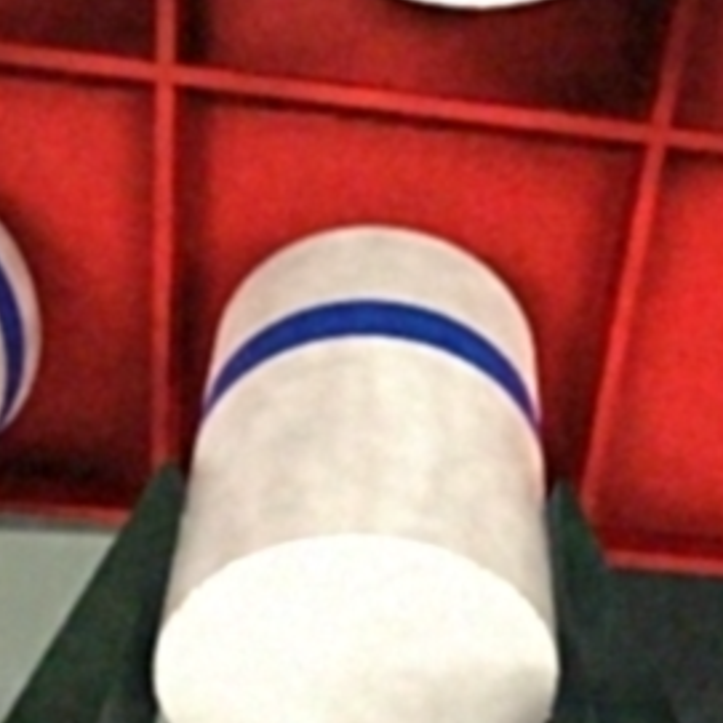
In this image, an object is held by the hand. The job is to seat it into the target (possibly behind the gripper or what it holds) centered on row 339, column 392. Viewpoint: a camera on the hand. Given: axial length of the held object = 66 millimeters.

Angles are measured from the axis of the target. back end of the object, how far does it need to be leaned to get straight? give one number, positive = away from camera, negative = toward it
-11.5°
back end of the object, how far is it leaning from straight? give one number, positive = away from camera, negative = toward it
+11.5°
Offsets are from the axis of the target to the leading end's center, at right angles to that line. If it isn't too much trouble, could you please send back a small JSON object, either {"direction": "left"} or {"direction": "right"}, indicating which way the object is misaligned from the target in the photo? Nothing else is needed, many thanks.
{"direction": "left"}
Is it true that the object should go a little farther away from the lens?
No
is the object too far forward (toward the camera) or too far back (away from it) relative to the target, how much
too far back, 3.0 mm
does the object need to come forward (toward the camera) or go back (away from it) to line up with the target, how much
forward, 3.0 mm
